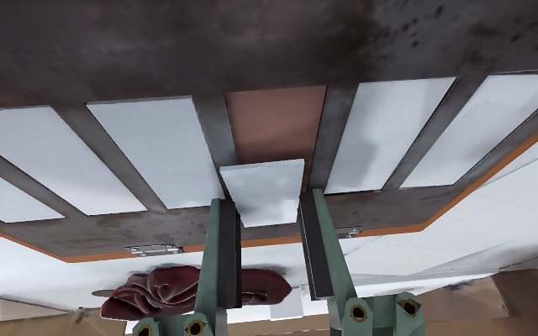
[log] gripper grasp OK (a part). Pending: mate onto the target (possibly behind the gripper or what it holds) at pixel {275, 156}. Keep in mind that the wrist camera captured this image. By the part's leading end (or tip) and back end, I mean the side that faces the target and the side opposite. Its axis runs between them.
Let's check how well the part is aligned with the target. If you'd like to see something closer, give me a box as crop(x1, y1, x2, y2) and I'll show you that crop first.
crop(100, 0, 410, 310)
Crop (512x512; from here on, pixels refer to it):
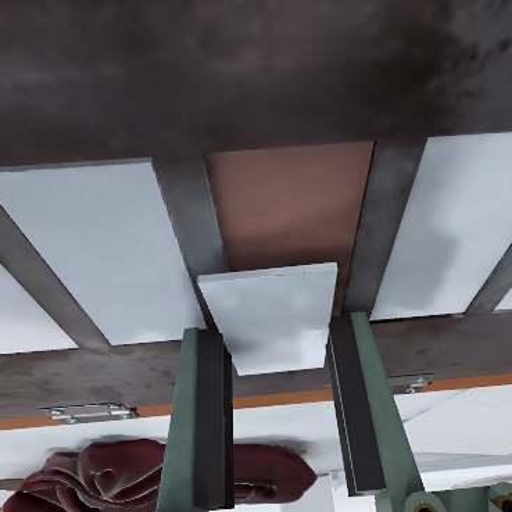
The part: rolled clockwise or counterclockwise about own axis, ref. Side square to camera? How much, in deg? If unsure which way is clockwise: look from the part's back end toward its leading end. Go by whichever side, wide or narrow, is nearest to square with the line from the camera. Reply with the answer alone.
1° counterclockwise
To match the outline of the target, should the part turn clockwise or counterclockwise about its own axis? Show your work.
Across its leading end, its midline runs from (223, 334) to (327, 324)
Matched to the target, that would run from (223, 333) to (327, 324)
So it's rolled about 2° counterclockwise
Answer: clockwise
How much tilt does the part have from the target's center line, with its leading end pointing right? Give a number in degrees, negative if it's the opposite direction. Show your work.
Leading end at (275, 329)
10 mm back along its center line: (278, 358)
If it were straight, that would be at (278, 356)
The difference has a component of 0.1 px left
At about 3.13 px/mm, that's 0.1 / 3.13 = 0.0 mm
Its back end leans asin(0.0 / 10) = 0° that way
Answer: 0
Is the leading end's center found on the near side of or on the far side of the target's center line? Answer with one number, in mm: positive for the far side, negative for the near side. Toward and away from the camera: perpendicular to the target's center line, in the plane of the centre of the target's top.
29.0
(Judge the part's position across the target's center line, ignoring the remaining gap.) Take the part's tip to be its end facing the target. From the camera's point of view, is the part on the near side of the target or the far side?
The far side.
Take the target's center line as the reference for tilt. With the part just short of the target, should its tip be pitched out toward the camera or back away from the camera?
Back away from the camera
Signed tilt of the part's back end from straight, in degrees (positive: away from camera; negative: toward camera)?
+5°
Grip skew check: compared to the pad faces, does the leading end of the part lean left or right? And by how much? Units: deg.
Hard to tell from this view: probably between 24° left and 23° right. I'd look again from closer, or from another side.
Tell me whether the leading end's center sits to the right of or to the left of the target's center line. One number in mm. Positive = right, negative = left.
-6.6
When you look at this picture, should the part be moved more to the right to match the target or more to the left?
right
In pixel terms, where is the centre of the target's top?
(289, 259)
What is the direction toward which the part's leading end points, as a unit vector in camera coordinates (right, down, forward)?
[-0.09, -0.85, 0.52]
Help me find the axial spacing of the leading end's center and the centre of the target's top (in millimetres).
5.8
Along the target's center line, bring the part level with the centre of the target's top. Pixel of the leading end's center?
(274, 314)
